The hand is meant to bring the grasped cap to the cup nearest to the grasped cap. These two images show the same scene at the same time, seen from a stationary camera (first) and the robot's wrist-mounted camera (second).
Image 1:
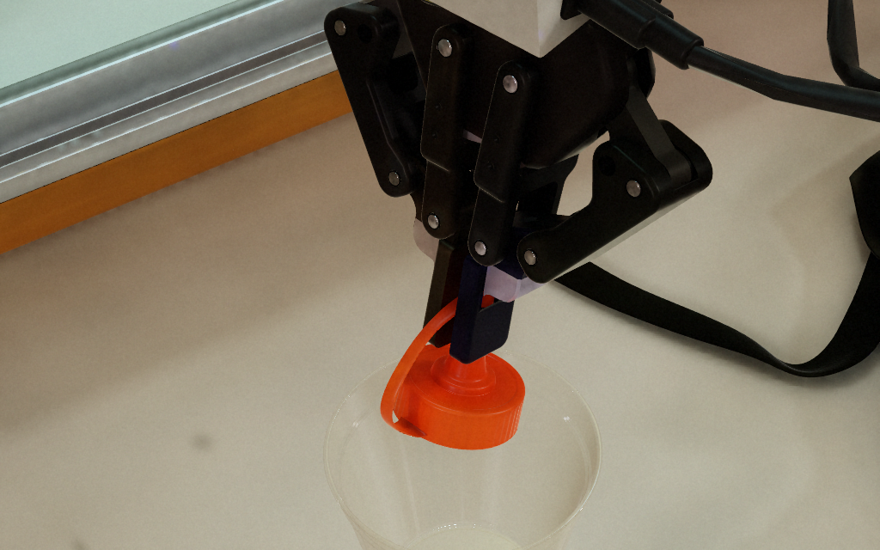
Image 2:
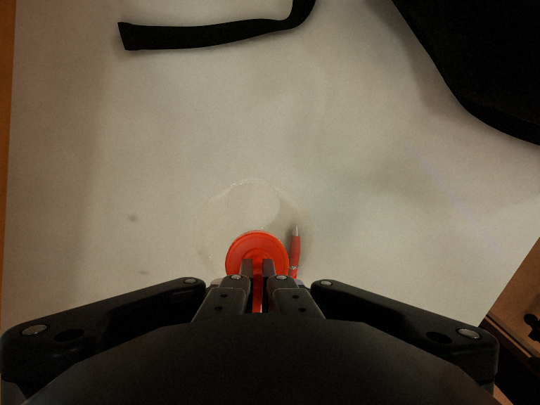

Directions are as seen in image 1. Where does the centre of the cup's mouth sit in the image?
x=462, y=446

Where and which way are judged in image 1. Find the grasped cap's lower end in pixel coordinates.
x=452, y=412

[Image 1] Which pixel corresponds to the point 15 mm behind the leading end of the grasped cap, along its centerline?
x=461, y=373

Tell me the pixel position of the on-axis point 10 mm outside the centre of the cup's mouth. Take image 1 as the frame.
x=462, y=427

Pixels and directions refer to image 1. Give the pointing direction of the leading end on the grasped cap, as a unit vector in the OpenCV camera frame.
[-0.18, 0.85, 0.49]

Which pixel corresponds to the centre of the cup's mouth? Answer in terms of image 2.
x=254, y=239

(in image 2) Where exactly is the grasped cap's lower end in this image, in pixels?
x=256, y=262

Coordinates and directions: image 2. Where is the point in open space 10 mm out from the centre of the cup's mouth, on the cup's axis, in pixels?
x=255, y=245

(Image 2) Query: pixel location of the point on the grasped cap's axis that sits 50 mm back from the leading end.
x=257, y=282

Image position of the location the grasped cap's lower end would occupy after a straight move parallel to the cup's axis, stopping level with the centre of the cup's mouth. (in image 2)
x=255, y=245

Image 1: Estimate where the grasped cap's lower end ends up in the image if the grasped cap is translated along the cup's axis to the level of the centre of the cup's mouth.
x=453, y=458

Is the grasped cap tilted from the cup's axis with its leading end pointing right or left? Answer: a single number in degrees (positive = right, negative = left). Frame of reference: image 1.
-12

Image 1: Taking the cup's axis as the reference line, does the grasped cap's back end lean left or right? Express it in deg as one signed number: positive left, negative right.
-12

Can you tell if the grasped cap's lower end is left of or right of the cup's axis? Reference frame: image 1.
left

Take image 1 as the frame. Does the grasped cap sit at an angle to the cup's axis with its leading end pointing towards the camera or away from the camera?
towards

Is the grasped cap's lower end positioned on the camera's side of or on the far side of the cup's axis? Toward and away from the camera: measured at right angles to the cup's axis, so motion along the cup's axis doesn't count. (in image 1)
camera's side

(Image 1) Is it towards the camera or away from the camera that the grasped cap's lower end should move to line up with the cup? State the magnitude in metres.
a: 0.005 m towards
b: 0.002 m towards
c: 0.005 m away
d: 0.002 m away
c
